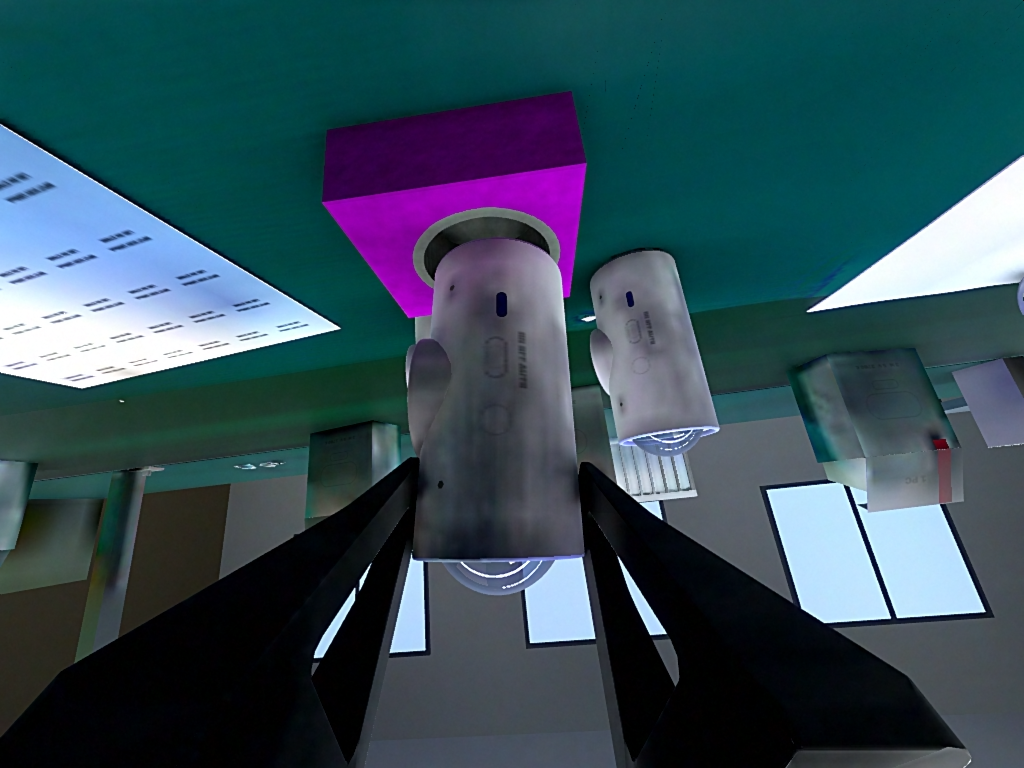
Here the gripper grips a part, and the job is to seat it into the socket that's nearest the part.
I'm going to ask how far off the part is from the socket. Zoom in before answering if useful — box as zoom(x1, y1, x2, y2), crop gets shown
zoom(230, 40, 760, 570)
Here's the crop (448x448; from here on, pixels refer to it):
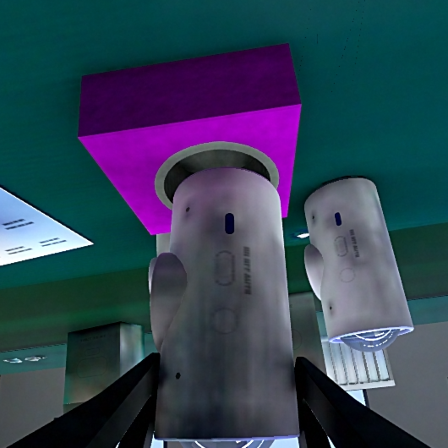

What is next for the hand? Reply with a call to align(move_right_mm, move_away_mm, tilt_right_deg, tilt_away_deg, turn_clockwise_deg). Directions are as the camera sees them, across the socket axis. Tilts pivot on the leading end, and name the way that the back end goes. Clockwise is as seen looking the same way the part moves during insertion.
align(-3.4, -0.2, 5, 6, 0)

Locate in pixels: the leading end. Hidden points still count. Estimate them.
(226, 204)

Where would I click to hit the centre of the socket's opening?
(217, 188)

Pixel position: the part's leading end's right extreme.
(279, 203)

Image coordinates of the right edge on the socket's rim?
(270, 183)

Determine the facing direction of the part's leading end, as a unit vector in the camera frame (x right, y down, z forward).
[-0.02, -0.92, 0.39]

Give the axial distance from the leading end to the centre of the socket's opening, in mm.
8.8

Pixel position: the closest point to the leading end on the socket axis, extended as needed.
(219, 204)

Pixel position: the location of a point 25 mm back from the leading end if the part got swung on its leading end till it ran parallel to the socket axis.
(232, 254)
